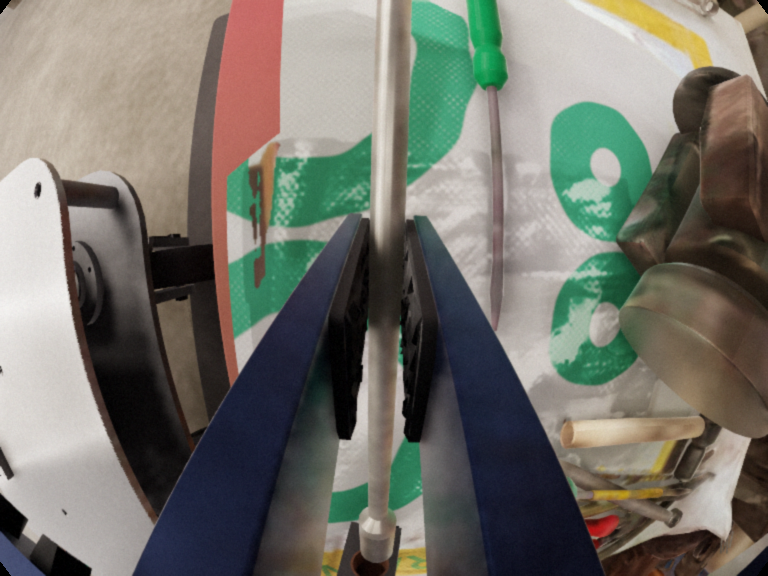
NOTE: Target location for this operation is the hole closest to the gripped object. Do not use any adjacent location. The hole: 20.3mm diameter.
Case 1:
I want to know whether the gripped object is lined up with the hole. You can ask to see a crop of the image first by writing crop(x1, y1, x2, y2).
crop(290, 456, 410, 576)
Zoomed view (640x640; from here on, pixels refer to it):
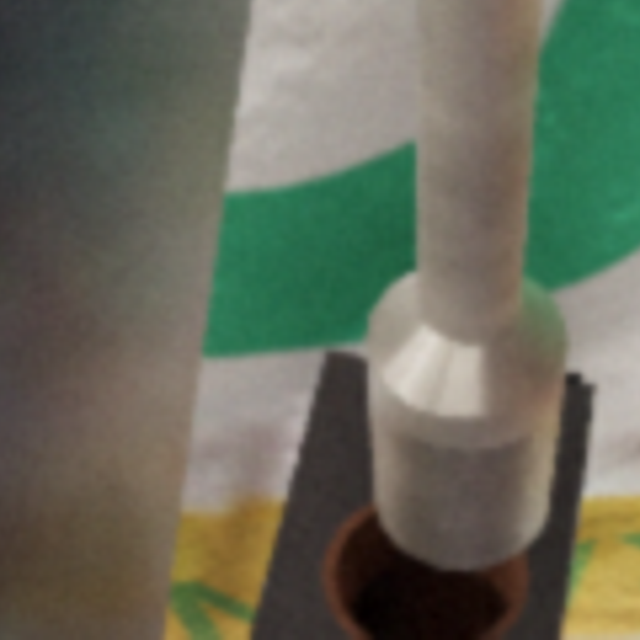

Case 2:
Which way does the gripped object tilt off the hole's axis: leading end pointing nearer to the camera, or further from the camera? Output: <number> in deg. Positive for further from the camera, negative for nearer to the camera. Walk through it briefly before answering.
If it were straight, the gripped object would be seen about 24° from end-on
It's seen about 23° from end-on
Its tail end leans 24 - 23 = 1° nearer to the camera, so its leading end points further from the camera
Answer: 1

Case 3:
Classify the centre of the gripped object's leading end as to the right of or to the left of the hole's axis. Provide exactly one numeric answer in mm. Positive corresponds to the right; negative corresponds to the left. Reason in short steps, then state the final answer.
Leading end at (462, 499), hole at (425, 574)
Gap along the axis ≈ 29.8 mm
Pushed straight in, it lands at (464, 597)
Its miss has a component of 37.6 px to the right
Scale that way ≈ 9.09 px/mm
Offset = 37.6 / 9.09 = 4.1 mm
Answer: 4.1

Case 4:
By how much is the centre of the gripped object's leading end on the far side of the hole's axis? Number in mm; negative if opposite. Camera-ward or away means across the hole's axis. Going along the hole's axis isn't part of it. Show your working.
Leading end at (462, 499), hole at (425, 574)
Gap along the axis ≈ 29.8 mm
Pushed straight in, it lands at (464, 597)
Its miss has a component of 23.7 px nearer to the camera
Scale that way ≈ 7.5 px/mm
Offset = 23.7 / 7.5 = 3.2 mm
Answer: -3.2
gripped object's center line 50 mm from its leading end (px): (470, 262)
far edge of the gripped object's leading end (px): (458, 429)
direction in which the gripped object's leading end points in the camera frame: [-0.03, 0.93, 0.36]
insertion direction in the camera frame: [-0.01, 0.94, 0.34]
